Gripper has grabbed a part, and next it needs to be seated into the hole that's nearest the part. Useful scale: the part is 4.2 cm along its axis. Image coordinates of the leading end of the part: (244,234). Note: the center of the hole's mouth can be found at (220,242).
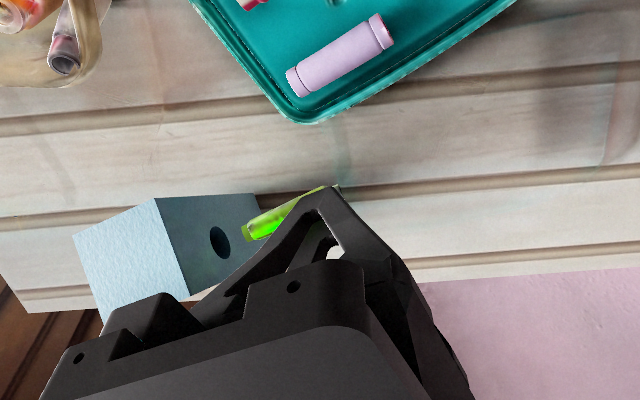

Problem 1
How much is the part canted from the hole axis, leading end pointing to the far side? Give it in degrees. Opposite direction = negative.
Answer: -10
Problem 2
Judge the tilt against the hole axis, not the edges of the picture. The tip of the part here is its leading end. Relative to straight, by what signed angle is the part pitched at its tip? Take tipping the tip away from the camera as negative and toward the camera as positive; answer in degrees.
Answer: +10°
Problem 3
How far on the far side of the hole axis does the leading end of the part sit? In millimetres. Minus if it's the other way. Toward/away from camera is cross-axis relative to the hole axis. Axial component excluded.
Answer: -6.3
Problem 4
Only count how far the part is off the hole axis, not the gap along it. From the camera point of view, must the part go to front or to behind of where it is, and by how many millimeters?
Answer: To behind, 6.3 mm
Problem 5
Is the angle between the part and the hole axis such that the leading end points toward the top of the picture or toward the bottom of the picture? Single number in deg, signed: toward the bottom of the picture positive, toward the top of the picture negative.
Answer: 1
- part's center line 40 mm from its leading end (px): (336,195)
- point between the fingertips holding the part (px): (323,204)
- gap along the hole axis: 14.8 mm
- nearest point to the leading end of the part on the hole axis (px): (250,230)
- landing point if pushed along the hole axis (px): (214,246)
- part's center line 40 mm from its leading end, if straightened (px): (334,197)
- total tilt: 10°
